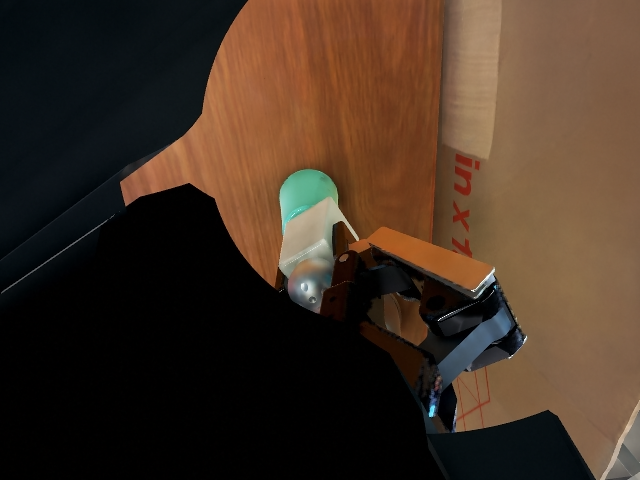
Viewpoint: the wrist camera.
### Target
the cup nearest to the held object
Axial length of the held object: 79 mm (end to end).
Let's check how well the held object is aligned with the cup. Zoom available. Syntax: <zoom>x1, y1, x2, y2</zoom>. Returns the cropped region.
<zoom>220, 190, 400, 370</zoom>
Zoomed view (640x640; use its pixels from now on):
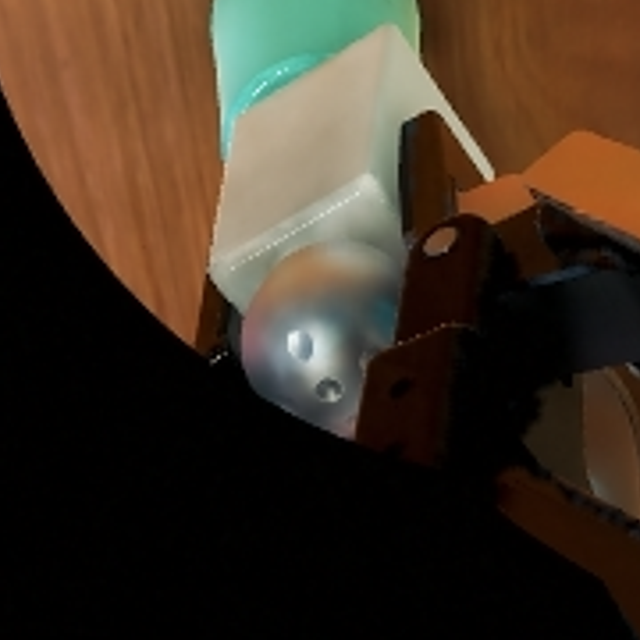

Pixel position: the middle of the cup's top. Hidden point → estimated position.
(325, 152)

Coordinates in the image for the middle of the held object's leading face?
(364, 145)

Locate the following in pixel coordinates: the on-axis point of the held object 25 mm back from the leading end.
(355, 204)

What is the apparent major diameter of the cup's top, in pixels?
203

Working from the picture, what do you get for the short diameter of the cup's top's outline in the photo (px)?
181

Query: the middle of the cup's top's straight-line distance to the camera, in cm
23.5 cm

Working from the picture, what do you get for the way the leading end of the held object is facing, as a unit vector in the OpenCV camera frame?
[0.06, -0.41, 0.91]

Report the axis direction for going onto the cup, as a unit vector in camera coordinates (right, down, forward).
[-0.06, -0.46, 0.89]

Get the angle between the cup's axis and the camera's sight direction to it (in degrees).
26

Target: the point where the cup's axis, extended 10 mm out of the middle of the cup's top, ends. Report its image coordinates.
(327, 176)

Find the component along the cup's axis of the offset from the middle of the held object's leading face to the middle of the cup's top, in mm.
5.2

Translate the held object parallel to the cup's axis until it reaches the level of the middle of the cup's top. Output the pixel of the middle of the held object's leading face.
(362, 133)

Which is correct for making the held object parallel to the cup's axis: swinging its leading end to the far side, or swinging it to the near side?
Near side

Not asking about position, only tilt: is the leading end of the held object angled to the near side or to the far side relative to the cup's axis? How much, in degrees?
3 deg to the far side

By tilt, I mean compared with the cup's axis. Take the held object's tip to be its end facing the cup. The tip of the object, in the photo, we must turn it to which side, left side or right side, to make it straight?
left

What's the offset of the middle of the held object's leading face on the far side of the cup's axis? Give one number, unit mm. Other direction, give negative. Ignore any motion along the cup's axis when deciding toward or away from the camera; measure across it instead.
-3.0
